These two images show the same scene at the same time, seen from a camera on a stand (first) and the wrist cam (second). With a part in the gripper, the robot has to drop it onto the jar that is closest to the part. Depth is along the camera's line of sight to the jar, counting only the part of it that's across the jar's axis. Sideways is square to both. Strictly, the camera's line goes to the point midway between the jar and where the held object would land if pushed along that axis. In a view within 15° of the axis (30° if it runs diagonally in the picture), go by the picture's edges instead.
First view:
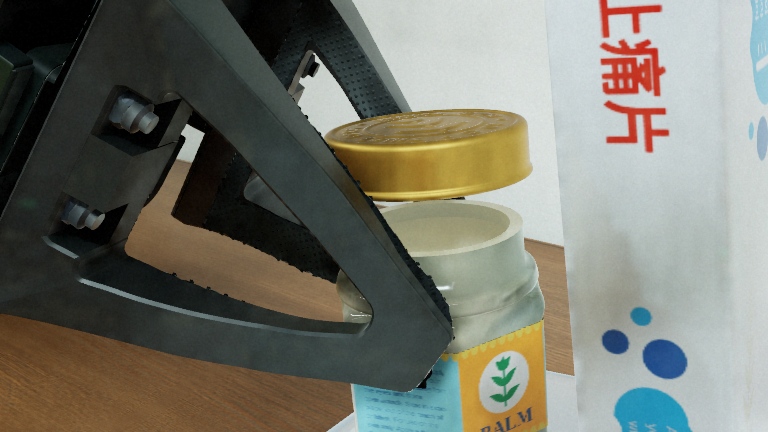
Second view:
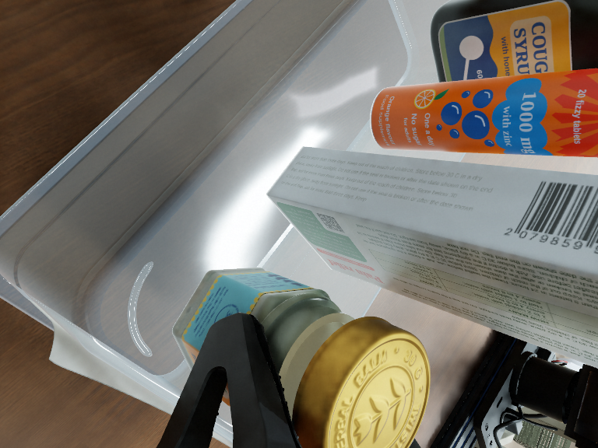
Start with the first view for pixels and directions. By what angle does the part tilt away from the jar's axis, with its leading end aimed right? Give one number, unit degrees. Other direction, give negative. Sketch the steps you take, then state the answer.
Leading end at (428, 177)
10 mm back along its center line: (424, 127)
If it were straight, that would be at (424, 127)
The difference has a component of 0.2 px left
At about 5.23 px/mm, that's 0.2 / 5.23 = 0.0 mm
Its tail end leans asin(0.0 / 10) = 0° that way
Answer: 0

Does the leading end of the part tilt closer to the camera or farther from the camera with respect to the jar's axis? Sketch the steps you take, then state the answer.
If it were straight, the part would be seen about 75° from end-on
It's seen about 78° from end-on
Its tail end leans 78 - 75 = 3° farther from the camera, so its leading end points closer to the camera
Answer: Closer
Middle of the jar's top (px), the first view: (432, 225)
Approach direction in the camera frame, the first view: [0.09, 0.95, 0.30]
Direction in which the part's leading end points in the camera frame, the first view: [0.09, 0.97, 0.24]
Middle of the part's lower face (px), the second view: (352, 391)
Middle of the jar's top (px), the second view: (325, 376)
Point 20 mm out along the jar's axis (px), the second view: (384, 409)
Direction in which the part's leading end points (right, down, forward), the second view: [-0.63, -0.15, 0.76]
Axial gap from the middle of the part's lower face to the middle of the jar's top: 9.8 mm
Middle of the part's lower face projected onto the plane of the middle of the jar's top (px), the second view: (325, 376)
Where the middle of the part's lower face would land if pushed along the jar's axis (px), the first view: (432, 226)

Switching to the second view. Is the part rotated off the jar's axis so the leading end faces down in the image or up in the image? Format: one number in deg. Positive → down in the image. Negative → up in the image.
-1

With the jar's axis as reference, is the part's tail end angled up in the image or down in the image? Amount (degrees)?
Down, 1 degree
